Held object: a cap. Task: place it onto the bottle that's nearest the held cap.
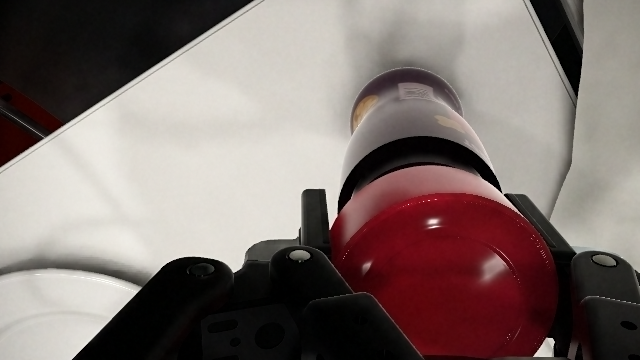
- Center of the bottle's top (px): [422, 231]
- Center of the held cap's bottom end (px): [424, 262]
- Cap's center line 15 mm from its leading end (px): [436, 291]
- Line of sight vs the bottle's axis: 27.3°
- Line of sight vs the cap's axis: 27.1°

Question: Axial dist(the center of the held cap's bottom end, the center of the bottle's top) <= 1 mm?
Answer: No
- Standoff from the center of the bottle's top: 22.7 mm
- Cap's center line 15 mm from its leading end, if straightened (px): [429, 296]
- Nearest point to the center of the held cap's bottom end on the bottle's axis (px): [428, 273]
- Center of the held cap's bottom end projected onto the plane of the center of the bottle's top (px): [418, 221]

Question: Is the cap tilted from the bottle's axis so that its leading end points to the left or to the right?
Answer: Left

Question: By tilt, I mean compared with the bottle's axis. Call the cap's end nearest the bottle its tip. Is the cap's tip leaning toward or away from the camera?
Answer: It's leaning away from the camera.

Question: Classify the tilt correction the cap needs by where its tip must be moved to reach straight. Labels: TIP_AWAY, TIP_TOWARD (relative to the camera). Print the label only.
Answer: TIP_TOWARD

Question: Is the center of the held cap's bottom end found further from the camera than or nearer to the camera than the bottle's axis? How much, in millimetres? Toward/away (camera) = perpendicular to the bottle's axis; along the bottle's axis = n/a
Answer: 3.3 mm nearer

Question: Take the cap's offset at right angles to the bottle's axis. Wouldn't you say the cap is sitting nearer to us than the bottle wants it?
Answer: Yes

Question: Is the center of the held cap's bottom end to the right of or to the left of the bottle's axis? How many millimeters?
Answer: 0.6 mm left
